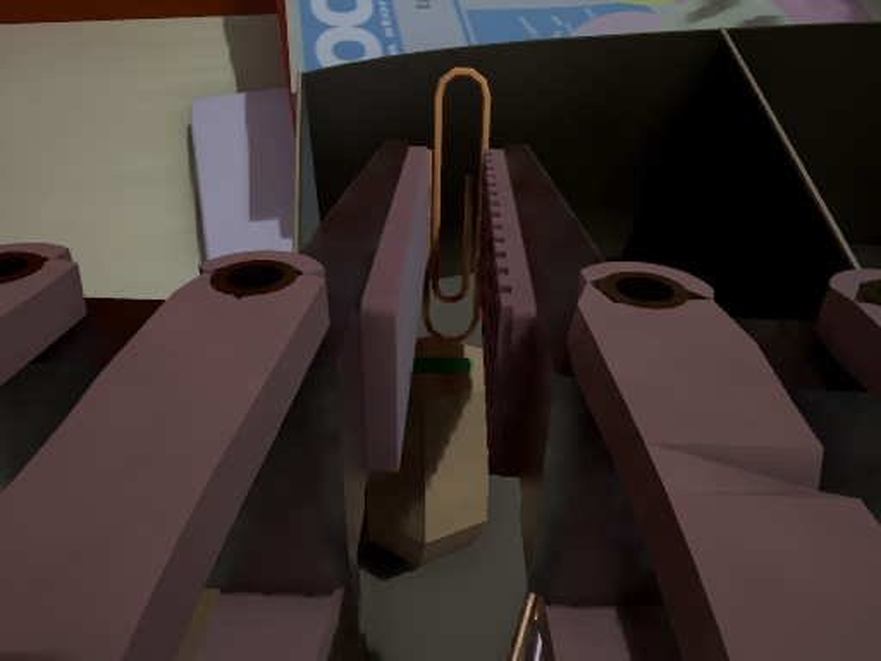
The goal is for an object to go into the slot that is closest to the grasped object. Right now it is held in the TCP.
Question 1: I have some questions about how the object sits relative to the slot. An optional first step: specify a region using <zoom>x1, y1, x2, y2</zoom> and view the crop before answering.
<zoom>290, 150, 590, 450</zoom>
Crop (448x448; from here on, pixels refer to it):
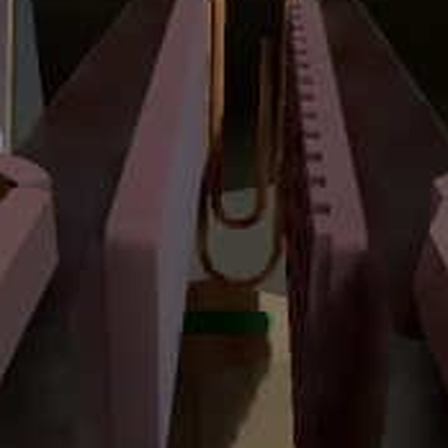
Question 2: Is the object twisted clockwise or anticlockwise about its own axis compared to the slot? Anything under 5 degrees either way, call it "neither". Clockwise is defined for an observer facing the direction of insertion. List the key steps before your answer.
Across its leading end, its midline runs from (209, 286) to (268, 289)
Matched to the slot, that would run from (209, 287) to (268, 288)
So it's rolled about 1° clockwise
Final answer: neither
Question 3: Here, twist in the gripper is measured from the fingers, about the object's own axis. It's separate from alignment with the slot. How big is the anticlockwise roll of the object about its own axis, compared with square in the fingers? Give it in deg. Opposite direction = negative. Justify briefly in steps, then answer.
Across its leading end, its midline runs from (209, 286) to (268, 289)
Square in the fingers, that would run from (209, 287) to (268, 288)
So it's rolled about 0°
Final answer: 0
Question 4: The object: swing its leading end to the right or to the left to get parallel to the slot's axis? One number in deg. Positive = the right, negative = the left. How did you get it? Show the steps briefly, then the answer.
Leading end at (238, 287)
30 mm back along its center line: (246, 43)
If it were straight, that would be at (242, 43)
The difference has a component of 3.4 px to the right
At about 9.0 px/mm, that's 3.4 / 9.0 = 0.4 mm
Its rear end leans asin(0.4 / 30) = 1° that way, so its leading end points to the left
Final answer: +1
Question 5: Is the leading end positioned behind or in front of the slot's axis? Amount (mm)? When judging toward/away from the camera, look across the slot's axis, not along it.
2.8 mm behind
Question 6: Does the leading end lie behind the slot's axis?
yes
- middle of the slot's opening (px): (205, 321)
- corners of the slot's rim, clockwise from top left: (145, 309), (268, 311), (269, 335), (140, 332)
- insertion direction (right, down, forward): [-0.01, 0.91, 0.41]
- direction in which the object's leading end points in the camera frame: [-0.02, 0.91, 0.41]
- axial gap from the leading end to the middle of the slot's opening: 3.3 mm
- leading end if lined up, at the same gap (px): (205, 297)
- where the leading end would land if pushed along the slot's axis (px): (238, 312)
